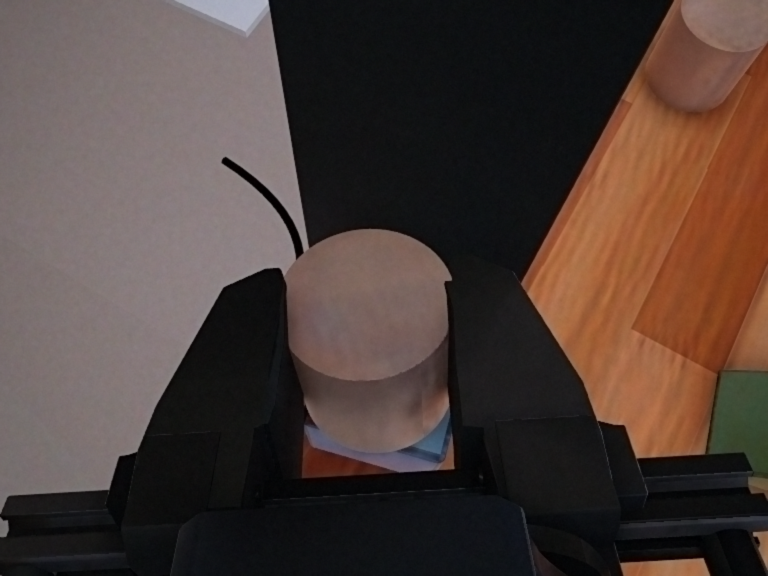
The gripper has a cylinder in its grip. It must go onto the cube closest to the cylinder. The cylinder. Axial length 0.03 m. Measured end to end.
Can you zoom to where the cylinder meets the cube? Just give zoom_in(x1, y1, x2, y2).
zoom_in(190, 236, 530, 576)
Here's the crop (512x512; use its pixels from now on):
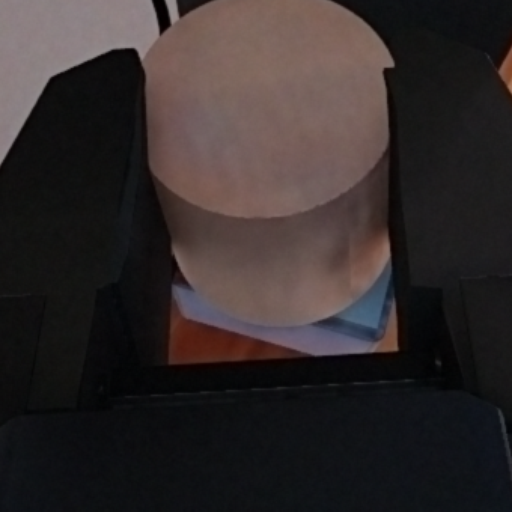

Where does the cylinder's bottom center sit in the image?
[283, 220]

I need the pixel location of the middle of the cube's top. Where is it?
[302, 205]

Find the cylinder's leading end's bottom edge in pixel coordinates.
[281, 327]

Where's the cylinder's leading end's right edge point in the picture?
[396, 216]

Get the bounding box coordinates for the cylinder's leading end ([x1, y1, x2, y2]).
[171, 124, 396, 327]

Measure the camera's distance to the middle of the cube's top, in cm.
15.1 cm

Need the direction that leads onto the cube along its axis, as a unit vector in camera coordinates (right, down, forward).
[-0.03, 0.37, 0.93]

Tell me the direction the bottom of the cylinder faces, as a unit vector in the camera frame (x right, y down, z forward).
[0.06, 0.56, 0.83]

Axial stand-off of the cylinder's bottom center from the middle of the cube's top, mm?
6.5 mm

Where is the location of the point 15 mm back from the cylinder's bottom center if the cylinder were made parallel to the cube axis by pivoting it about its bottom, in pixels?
[285, 187]

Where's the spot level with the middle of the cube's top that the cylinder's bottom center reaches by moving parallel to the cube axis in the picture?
[282, 232]

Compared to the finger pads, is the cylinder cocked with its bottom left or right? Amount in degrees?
0°

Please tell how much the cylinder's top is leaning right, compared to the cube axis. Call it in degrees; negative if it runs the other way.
-5

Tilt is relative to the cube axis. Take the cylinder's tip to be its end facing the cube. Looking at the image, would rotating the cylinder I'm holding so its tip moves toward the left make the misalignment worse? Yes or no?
No

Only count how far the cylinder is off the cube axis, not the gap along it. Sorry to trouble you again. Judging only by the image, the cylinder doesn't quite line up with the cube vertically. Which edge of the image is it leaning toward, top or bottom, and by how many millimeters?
Bottom, 3.8 mm

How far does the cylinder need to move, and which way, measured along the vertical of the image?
3.8 mm toward the top

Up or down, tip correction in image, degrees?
Up 12°

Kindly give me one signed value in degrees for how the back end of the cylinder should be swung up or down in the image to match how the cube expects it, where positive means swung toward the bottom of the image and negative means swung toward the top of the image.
+12°

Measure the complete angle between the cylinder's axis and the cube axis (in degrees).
13
